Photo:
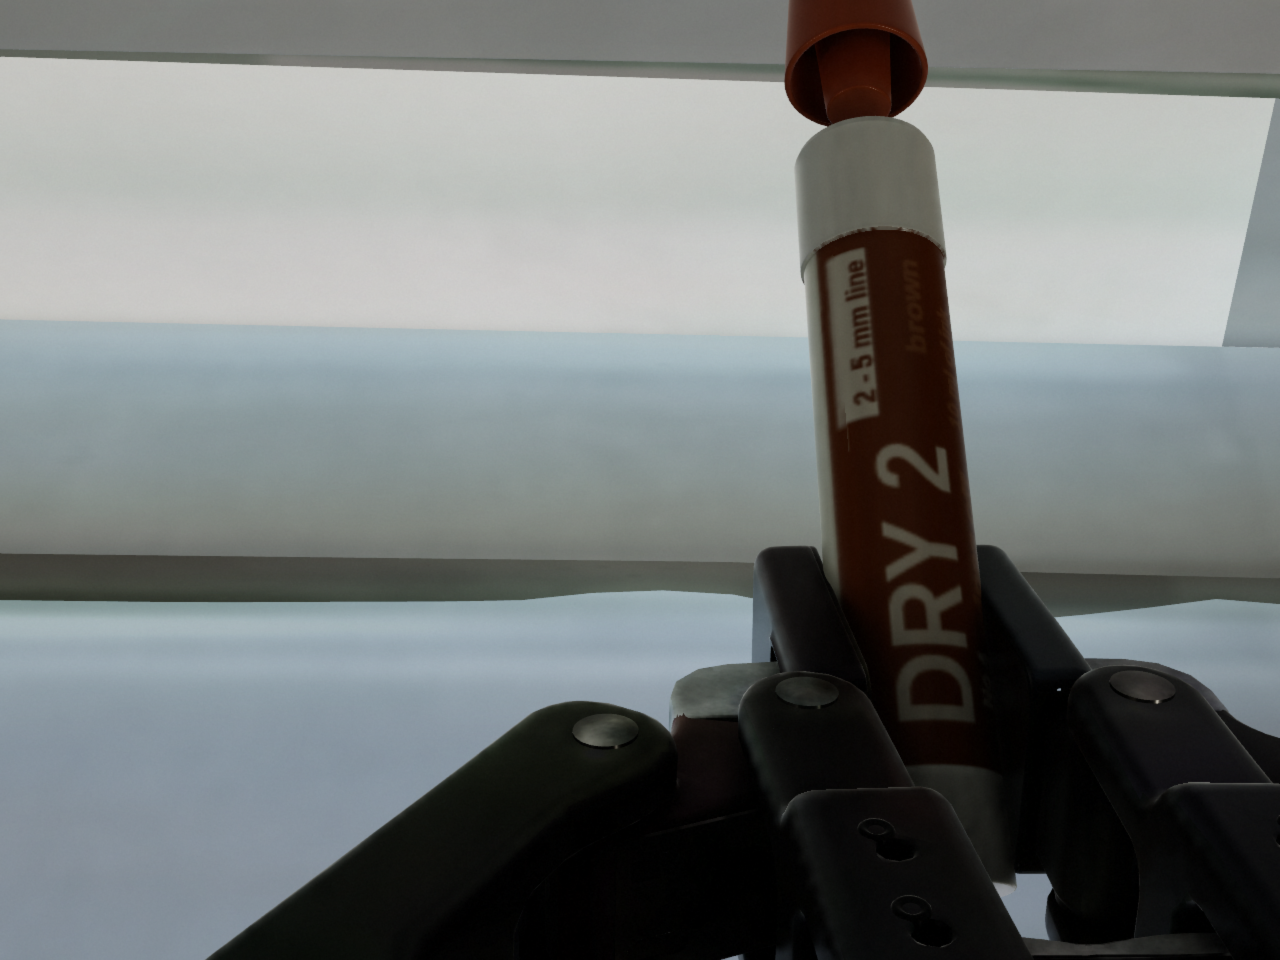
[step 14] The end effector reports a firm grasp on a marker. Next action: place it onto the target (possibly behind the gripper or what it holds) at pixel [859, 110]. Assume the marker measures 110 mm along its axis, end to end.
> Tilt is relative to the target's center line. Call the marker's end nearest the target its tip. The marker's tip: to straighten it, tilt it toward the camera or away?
Away, by 4°.
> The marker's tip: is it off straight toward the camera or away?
Toward, by 4°.
